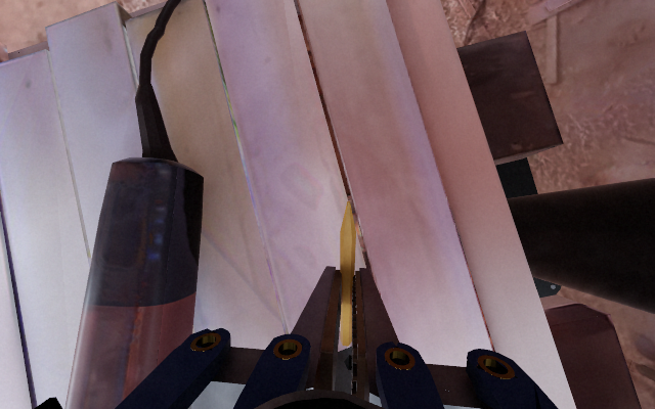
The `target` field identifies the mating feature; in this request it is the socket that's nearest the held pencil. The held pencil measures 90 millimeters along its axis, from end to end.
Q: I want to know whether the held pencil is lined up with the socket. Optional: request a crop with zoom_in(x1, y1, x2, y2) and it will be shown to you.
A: zoom_in(310, 280, 420, 390)
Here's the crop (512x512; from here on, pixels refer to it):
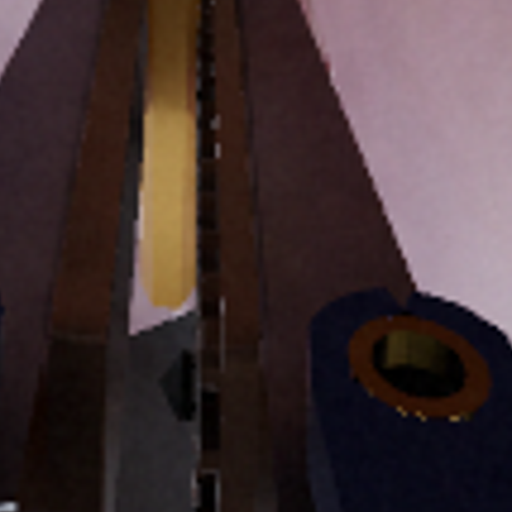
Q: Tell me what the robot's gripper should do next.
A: Tilt the held pencil's back end 8.6° away from the camera, pivoting on its leading end. Shift the held pencil 4.3 mm right and 4.0 mm towards the camera. Then push it straight in.
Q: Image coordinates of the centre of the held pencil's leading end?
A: [167, 284]
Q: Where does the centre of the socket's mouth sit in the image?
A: [200, 386]
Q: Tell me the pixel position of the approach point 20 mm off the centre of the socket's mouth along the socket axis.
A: [206, 266]
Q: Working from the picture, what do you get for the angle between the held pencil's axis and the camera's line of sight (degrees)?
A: 29.6
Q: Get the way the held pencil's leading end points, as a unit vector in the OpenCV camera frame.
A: [0.03, 0.86, 0.52]
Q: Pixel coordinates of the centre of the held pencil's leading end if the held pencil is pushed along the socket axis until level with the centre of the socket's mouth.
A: [165, 350]
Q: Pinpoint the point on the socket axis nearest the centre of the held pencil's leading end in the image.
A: [203, 319]
